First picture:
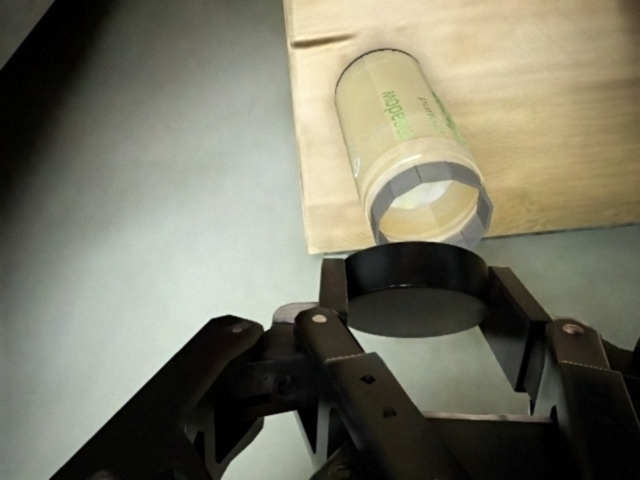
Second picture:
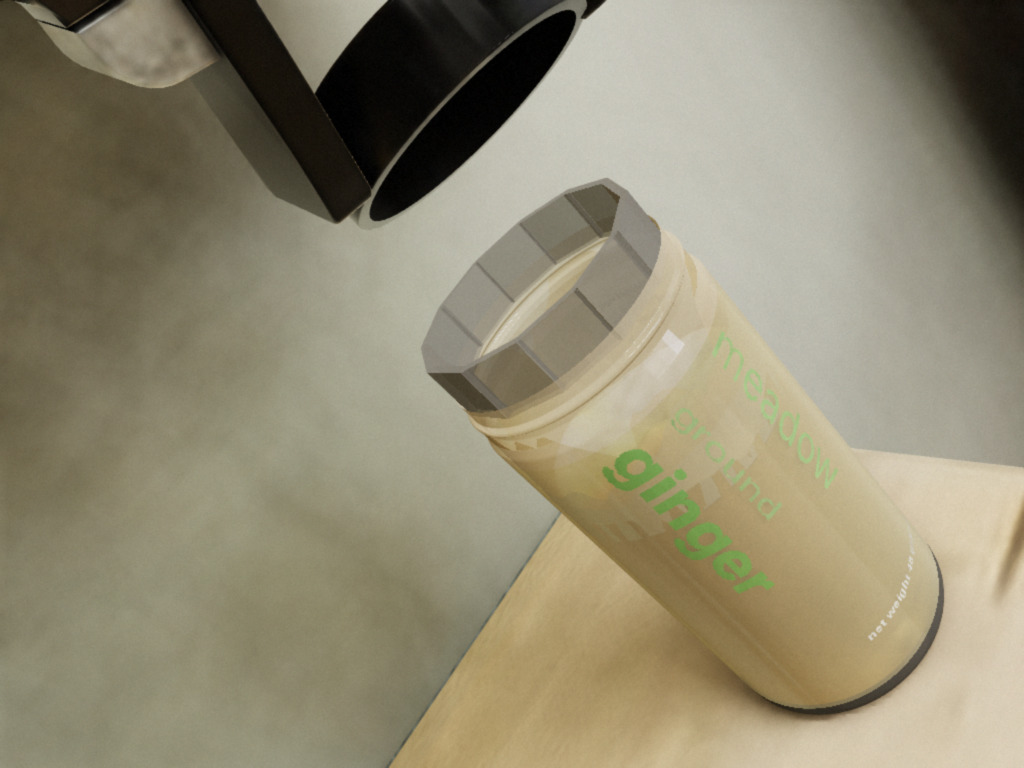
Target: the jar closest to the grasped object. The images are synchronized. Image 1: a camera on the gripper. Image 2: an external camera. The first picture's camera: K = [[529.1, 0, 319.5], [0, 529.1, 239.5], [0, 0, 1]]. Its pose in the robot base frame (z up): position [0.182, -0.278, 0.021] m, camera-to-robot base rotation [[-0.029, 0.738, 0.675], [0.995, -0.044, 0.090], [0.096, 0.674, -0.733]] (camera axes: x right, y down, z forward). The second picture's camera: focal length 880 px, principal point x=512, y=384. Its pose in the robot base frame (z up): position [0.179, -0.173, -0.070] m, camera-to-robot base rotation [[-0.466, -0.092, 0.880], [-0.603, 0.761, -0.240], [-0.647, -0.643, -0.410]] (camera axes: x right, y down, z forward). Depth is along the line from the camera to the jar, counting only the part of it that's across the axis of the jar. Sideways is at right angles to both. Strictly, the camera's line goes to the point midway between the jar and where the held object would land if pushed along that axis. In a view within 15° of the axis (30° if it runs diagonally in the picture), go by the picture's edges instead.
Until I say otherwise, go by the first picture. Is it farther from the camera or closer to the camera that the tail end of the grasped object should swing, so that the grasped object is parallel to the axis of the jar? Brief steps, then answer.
If it were straight, the grasped object would be seen about 49° from end-on
It's seen about 66° from end-on
Its tail end leans 66 - 49 = 17° farther from the camera, so its leading end points closer to the camera
=> Closer
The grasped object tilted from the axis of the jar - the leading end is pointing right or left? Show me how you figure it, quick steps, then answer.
Leading end at x=410, y=274
10 mm back along its center line: x=411, y=303
If it were straight, that would be at x=417, y=297
The difference has a component of 7.8 px left
At about 3.18 px/mm, that's 7.8 / 3.18 = 2.5 mm
Its tail end leans asin(2.5 / 10) = 14° that way, so its leading end points right
=> Right
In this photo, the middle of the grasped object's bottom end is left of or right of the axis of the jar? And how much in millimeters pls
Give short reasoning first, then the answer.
Leading end at x=410, y=274, jar at x=433, y=225
Gap along the axis ≈ 20.8 mm
Pushed straight on, it lands at x=397, y=232
Its miss has a component of 36.6 px left
Scale that way ≈ 2.85 px/mm
Offset = 36.6 / 2.85 = 12.8 mm
=> 12.8 mm left
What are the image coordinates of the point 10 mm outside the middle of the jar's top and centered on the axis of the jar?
x=441, y=244
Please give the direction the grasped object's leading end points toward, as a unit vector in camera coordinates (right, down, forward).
[0.04, -0.89, 0.46]
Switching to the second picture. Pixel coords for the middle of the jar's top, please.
x=518, y=273
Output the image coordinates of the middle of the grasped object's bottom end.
x=473, y=121
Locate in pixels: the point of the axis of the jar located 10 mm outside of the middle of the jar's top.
x=476, y=228
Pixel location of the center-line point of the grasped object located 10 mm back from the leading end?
x=428, y=74
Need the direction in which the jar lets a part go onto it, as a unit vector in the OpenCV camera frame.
[0.65, 0.64, 0.41]
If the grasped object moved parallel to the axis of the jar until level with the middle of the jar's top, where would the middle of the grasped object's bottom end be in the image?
x=556, y=217
